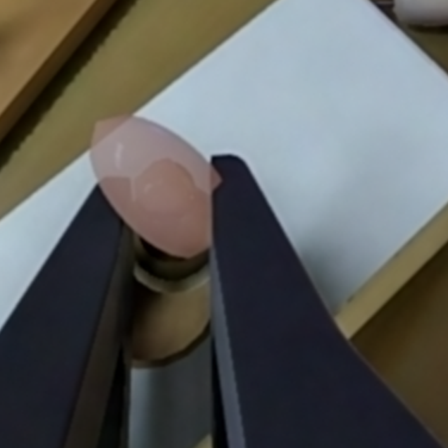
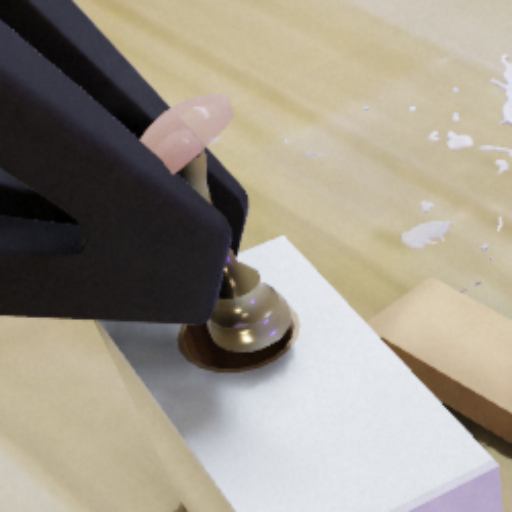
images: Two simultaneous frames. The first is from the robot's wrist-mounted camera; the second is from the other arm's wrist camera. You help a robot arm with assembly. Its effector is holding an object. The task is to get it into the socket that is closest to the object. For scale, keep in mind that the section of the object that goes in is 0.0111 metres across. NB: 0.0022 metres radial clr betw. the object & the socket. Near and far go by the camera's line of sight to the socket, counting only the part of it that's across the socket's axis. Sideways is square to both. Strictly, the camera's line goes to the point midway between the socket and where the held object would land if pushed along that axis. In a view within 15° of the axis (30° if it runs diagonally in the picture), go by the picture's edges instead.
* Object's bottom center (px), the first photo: x=174, y=238
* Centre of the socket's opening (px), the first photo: x=146, y=281
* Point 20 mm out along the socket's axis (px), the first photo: x=136, y=227
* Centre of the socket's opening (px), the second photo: x=239, y=331
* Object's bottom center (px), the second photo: x=252, y=327
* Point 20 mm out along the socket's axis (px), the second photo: x=190, y=188
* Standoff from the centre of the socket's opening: 3 mm
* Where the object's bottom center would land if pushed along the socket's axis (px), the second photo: x=259, y=347
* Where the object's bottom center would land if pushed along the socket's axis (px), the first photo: x=174, y=246
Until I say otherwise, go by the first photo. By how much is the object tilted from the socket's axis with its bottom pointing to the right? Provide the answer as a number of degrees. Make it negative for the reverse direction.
0
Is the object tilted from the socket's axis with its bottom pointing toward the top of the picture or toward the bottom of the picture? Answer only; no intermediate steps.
Up
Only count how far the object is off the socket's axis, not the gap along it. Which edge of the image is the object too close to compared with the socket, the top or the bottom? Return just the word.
top
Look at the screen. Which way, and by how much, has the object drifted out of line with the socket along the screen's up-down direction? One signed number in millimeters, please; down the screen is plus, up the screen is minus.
-4 mm
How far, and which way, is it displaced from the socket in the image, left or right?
3 mm right
